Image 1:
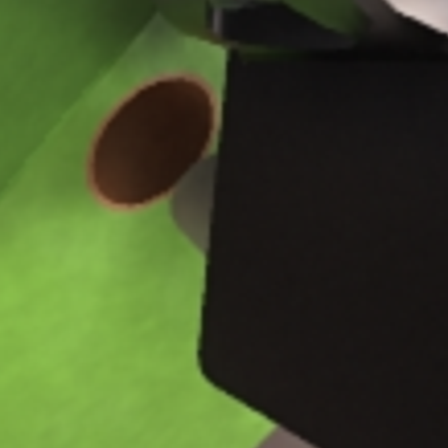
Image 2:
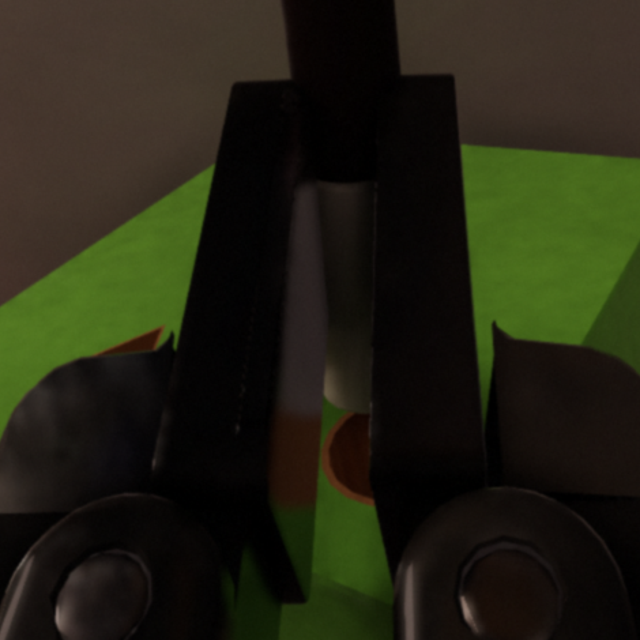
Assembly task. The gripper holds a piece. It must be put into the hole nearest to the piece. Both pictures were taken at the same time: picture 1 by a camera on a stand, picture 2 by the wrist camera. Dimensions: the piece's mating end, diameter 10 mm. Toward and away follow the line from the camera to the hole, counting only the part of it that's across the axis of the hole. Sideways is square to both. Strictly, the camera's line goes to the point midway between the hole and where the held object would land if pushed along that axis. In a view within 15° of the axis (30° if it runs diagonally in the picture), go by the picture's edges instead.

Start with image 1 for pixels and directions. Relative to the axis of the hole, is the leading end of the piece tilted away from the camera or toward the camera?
Away
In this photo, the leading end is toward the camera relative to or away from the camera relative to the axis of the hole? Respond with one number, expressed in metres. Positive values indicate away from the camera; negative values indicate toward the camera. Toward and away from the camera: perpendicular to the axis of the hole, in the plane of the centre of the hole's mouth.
0.003
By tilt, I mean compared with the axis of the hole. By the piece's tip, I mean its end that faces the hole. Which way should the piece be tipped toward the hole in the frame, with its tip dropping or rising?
dropping
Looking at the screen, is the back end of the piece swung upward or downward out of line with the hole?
downward
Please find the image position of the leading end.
(211, 189)
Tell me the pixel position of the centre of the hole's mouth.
(154, 144)
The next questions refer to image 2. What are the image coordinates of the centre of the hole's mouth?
(400, 444)
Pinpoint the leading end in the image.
(368, 385)
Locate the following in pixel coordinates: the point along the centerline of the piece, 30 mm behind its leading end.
(352, 111)
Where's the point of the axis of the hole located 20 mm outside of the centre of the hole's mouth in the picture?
(367, 282)
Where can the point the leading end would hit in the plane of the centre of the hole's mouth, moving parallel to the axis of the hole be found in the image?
(379, 436)
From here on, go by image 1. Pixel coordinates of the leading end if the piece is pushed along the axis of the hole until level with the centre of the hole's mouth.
(166, 155)
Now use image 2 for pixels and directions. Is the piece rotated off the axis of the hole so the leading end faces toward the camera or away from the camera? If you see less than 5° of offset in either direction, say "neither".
neither
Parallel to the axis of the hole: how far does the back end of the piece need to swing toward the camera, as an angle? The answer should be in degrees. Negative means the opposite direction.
1.1
